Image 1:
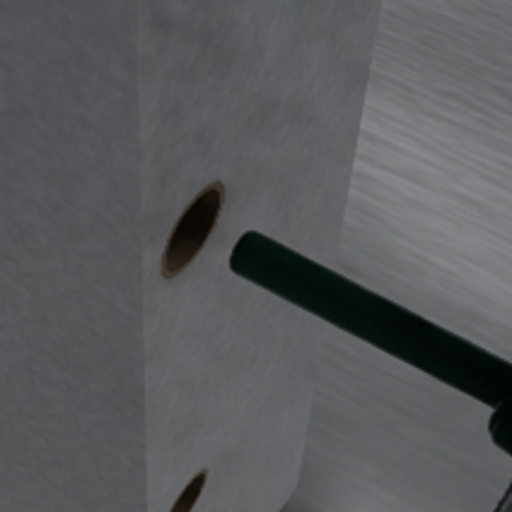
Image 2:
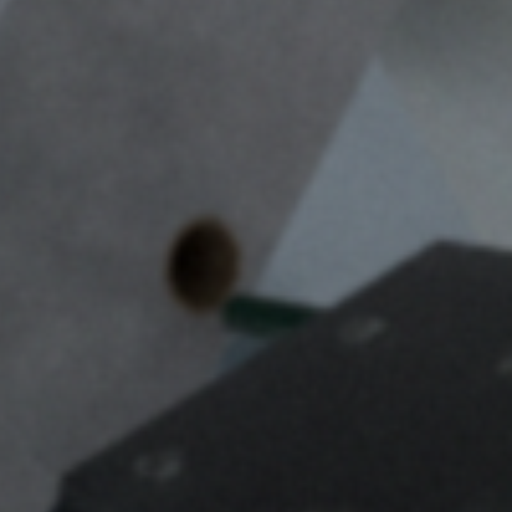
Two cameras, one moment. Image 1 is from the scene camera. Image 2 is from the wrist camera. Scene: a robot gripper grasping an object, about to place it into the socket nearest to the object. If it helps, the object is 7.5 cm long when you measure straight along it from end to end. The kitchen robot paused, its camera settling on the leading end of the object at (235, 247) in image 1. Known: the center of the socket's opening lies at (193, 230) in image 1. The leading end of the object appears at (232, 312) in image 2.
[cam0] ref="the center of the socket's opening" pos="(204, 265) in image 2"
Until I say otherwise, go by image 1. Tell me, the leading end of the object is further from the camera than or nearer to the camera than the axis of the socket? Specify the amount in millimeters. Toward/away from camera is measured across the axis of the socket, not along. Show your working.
Image 1: leading end at (235, 247), socket at (193, 230)
Image 2: leading end at (232, 312), socket at (204, 265)
Let g be the gap along the axis, d the offset away from image 1's camera, and s the offset downward in image 1
s ≈ -0.6 mm
In image 1 it looks 4.2 mm out along the axis: 0.95 g + 0.32 d = 4.2
In image 2 it looks 3.8 mm across the axis (down is positive): -0.94 d - 0.33 s = 3.8
Solving: g = 5.7 mm, d = -3.8 mm
So: 3.8 mm nearer

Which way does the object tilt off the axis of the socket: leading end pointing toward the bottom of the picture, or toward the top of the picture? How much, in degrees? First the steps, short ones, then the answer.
Leading end at (235, 247)
20 mm back along its center line: (424, 352)
If it were straight, that would be at (423, 350)
The difference has a component of 1.7 px toward the bottom of the picture
At about 11.02 px/mm, that's 1.7 / 11.02 = 0.2 mm
Its rear end leans asin(0.2 / 20) = 1° that way, so its leading end points toward the top of the picture
So: 1° up

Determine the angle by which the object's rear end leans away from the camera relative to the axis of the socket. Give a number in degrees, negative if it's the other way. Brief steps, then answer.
If it were straight, the object would be seen about 73° from end-on
It's seen about 78° from end-on
Its rear end leans 78 - 73 = 5° further from the camera, so its leading end points nearer to the camera
So: 5
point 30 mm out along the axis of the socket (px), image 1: (466, 380)
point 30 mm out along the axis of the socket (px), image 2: (411, 331)
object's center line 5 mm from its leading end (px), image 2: (264, 320)
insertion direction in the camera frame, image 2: [-0.69, -0.22, 0.69]
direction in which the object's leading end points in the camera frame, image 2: [-0.70, -0.15, 0.70]
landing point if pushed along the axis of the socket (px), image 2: (198, 300)
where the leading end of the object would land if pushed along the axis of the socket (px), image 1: (184, 218)
